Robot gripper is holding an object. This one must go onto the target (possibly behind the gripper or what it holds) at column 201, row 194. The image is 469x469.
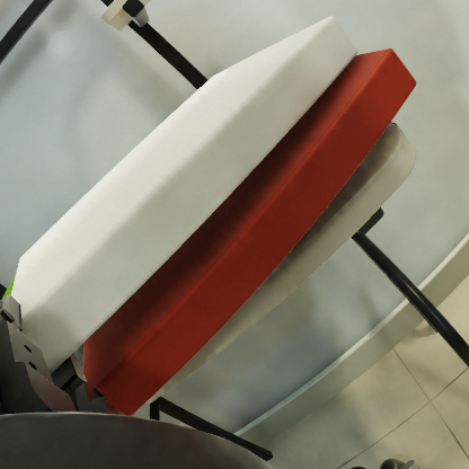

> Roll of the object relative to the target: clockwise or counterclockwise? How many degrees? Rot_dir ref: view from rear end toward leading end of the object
11° counterclockwise
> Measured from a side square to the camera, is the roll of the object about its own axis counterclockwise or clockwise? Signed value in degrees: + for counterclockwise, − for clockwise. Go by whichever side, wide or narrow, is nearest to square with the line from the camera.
11
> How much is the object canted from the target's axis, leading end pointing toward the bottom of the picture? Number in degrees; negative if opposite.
6
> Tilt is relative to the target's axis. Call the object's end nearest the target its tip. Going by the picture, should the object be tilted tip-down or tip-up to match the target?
tip-up
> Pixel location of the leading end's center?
(171, 189)
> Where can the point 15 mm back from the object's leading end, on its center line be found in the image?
(153, 169)
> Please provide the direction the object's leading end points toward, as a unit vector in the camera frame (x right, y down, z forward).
[0.64, 0.74, 0.21]
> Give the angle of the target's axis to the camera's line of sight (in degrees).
72
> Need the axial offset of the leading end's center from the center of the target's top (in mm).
14.3
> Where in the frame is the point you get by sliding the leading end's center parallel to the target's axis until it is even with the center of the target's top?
(190, 205)
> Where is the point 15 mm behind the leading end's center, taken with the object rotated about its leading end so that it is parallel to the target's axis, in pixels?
(151, 171)
